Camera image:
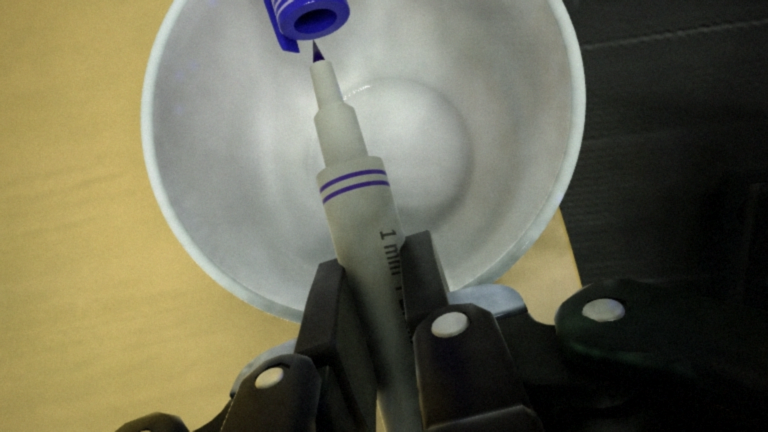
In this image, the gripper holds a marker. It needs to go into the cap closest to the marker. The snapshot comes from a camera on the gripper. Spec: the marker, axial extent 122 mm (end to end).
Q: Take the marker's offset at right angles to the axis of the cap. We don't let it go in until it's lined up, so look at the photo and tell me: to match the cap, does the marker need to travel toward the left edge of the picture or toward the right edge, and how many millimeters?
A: Toward the right edge, 1.9 mm
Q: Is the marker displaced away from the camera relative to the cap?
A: No
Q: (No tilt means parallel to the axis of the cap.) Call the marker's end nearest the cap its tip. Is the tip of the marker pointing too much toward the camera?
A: No
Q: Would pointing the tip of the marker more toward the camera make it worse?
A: No
